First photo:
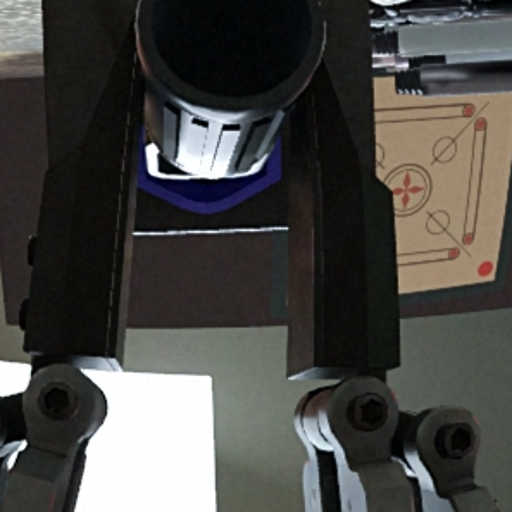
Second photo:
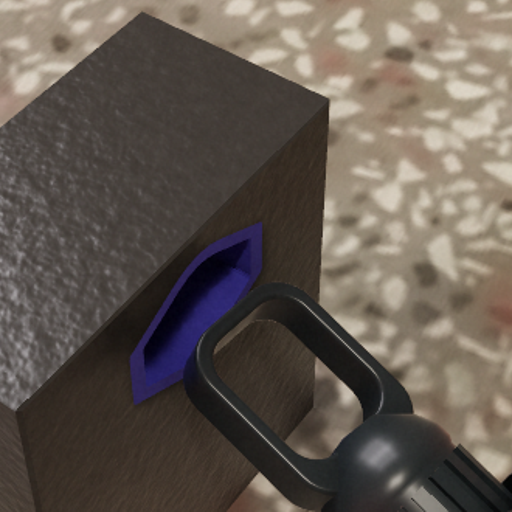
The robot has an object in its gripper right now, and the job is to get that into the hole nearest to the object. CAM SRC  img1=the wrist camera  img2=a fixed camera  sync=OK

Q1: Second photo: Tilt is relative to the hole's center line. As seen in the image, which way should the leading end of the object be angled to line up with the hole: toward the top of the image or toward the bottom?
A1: bottom

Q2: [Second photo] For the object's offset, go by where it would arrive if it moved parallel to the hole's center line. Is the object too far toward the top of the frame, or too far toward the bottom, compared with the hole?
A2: Too far toward the top

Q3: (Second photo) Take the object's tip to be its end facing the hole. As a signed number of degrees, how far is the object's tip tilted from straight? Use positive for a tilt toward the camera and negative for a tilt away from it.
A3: +14°

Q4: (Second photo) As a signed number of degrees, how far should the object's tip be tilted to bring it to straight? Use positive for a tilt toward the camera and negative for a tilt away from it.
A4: -14°

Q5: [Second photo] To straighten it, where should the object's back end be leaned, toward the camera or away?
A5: It should be leaned toward the camera.
